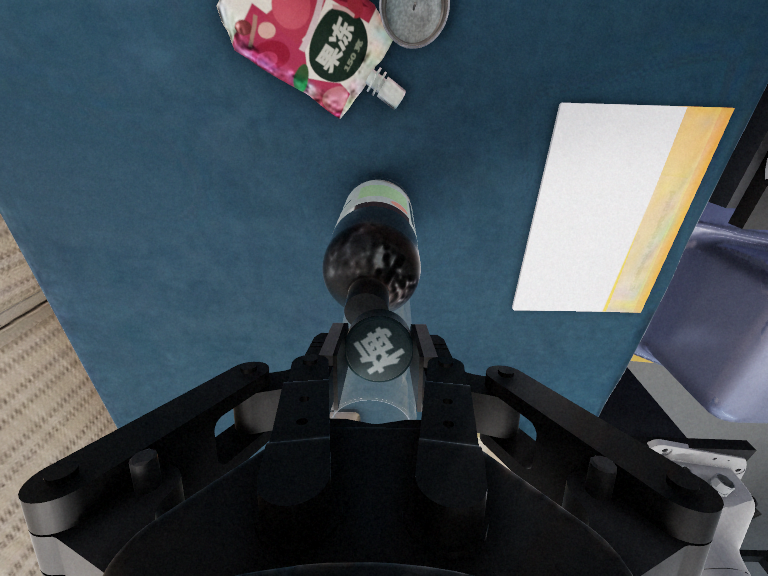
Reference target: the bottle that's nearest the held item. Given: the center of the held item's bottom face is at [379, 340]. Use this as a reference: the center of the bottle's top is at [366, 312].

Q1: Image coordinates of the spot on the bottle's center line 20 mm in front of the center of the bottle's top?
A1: [363, 335]
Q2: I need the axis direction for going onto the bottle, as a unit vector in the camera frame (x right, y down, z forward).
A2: [0.02, -0.50, 0.86]
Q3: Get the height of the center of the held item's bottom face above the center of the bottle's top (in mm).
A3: 28
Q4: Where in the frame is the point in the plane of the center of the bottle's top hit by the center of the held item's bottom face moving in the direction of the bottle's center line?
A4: [380, 307]
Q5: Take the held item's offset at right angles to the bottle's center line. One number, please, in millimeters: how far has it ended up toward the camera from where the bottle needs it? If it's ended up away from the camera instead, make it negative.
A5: +4 mm
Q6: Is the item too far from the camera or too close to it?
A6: Too close to the camera, by 4 mm.
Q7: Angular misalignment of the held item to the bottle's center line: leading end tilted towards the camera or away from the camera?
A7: away
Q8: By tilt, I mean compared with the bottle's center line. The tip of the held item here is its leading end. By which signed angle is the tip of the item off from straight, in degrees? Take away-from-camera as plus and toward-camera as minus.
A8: +21°
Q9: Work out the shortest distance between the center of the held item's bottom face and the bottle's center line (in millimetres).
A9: 8
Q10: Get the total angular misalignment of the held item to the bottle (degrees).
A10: 21
